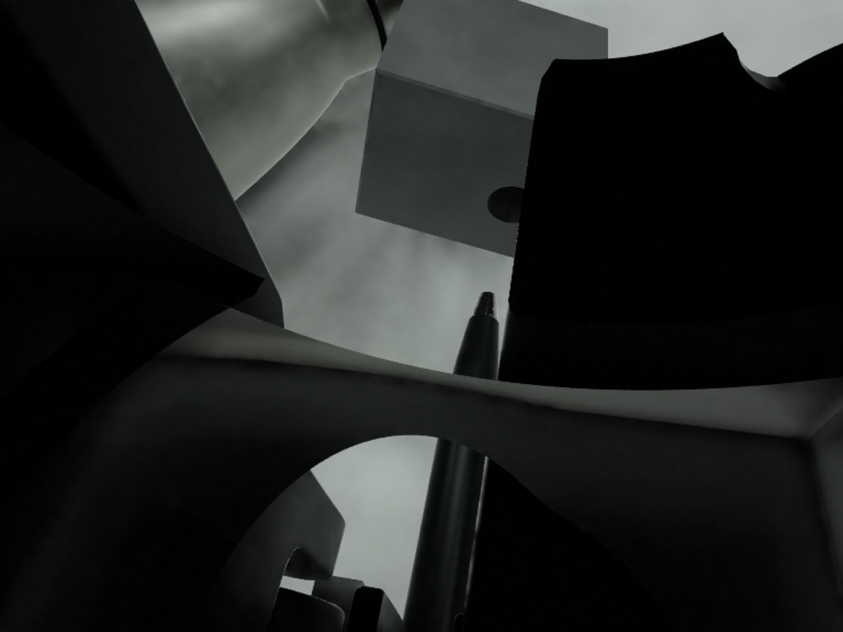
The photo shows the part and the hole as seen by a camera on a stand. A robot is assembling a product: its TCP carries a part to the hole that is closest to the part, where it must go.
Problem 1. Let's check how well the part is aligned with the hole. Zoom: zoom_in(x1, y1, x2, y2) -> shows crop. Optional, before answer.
zoom_in(360, 100, 660, 400)
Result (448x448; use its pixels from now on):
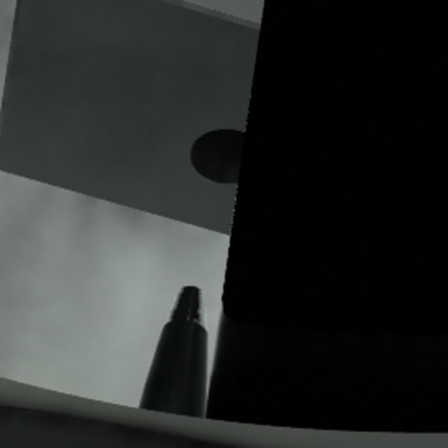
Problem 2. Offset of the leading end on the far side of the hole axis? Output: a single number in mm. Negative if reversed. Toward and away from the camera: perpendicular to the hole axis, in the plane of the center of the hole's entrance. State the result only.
4.3
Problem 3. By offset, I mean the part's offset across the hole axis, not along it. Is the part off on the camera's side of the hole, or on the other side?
the other side
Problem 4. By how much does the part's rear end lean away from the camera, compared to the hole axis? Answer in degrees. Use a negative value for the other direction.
-1
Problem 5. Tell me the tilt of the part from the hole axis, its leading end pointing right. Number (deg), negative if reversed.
1
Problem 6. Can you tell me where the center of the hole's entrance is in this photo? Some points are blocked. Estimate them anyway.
(227,157)
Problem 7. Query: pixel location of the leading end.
(191,291)
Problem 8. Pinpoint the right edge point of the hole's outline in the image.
(264,161)
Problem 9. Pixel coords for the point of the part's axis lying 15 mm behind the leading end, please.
(175,387)
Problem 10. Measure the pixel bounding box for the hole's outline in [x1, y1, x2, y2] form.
[190, 129, 264, 183]
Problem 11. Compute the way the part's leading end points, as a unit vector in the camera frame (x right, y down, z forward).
[0.20, -0.80, 0.57]
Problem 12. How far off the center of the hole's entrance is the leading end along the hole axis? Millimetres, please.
21.0 mm
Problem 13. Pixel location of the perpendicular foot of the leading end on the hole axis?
(211,273)
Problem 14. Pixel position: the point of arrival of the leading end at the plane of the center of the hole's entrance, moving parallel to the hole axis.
(209,177)
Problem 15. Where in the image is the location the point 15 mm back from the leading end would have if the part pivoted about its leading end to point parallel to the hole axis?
(177,389)
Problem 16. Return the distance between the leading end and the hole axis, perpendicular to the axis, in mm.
4.8 mm
